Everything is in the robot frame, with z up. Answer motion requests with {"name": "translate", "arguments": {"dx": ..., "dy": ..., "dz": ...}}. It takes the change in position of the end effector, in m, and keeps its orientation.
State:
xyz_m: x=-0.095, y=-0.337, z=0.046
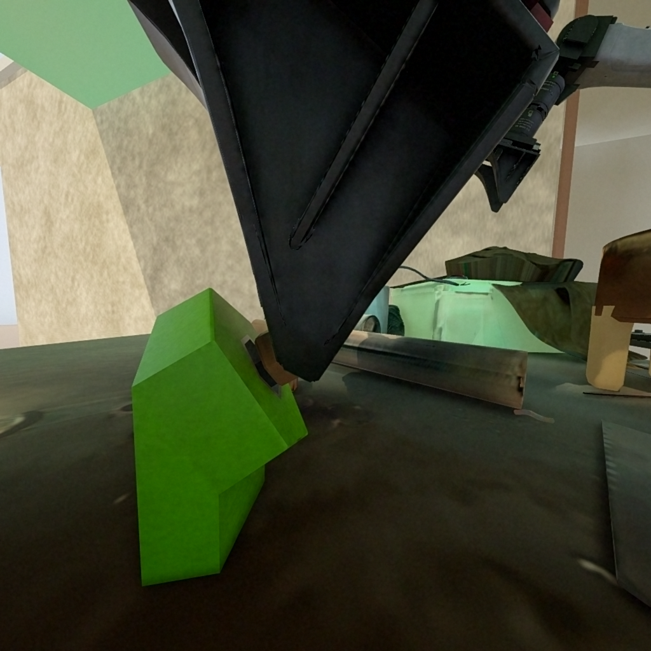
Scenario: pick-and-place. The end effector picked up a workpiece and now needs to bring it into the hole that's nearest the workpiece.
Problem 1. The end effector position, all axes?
x=-0.095, y=-0.337, z=0.046
